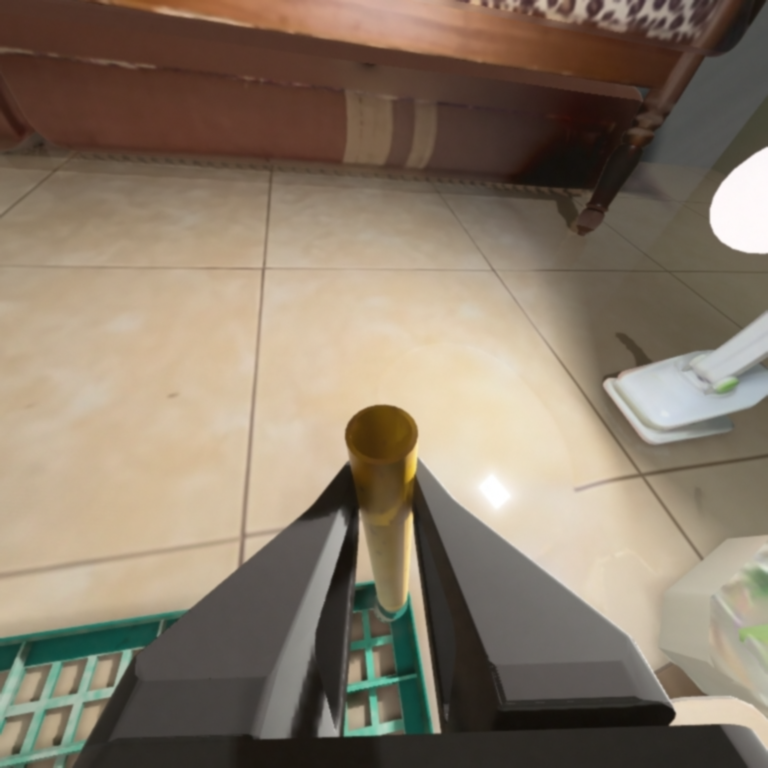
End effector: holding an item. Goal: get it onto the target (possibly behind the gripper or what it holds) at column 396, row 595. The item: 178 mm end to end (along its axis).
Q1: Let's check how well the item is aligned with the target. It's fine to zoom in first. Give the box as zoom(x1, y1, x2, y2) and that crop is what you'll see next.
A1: zoom(350, 550, 450, 650)
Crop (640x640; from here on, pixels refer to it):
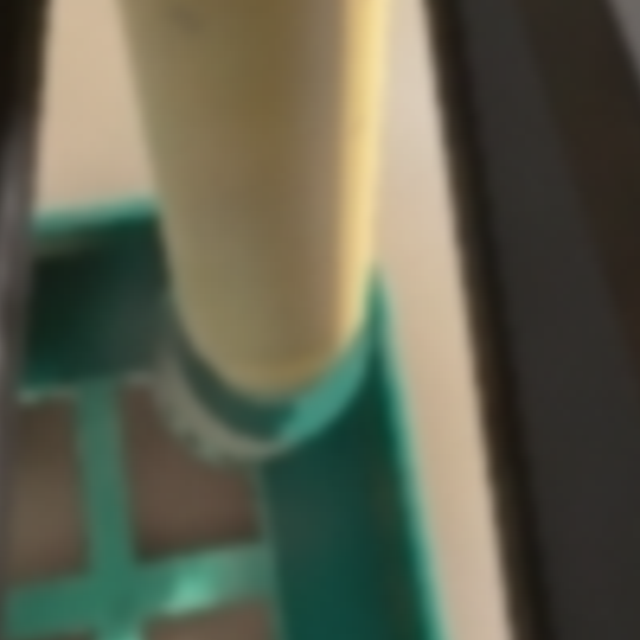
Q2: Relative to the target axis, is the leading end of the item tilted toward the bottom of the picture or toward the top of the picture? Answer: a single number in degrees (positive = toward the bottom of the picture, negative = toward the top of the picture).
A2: 4
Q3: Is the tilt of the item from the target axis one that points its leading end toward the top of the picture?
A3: No
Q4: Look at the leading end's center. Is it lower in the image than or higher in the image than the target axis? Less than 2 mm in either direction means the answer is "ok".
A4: ok
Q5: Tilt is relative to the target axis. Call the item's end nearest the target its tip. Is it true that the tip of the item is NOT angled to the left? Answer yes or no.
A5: yes
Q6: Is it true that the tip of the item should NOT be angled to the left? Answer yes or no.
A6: no
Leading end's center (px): (271, 277)
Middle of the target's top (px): (300, 290)
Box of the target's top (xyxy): [228, 206, 372, 378]
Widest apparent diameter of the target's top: 173 px
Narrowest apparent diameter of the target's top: 144 px
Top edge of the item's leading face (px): (269, 169)
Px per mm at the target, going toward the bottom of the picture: 11.1
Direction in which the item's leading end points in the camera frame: [0.03, 0.70, 0.71]
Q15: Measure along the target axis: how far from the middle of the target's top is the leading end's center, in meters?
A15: Unclear from nearly end-on: roughly 0.0000 to 0.0270 m. A side view would settle it.
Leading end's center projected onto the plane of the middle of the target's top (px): (258, 290)
